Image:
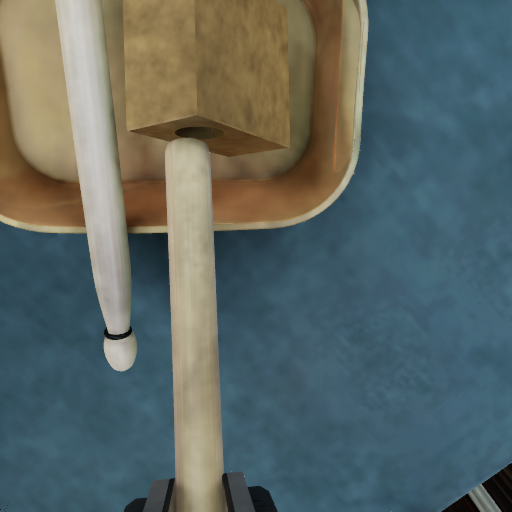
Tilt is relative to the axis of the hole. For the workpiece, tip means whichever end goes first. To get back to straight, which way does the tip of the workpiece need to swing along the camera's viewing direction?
Toward the camera
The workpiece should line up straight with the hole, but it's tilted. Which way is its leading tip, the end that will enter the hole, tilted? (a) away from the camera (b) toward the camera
a
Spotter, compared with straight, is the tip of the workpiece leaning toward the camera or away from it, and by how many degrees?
Away from the camera, 11°
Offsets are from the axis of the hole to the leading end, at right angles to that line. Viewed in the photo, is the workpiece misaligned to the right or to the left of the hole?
Left
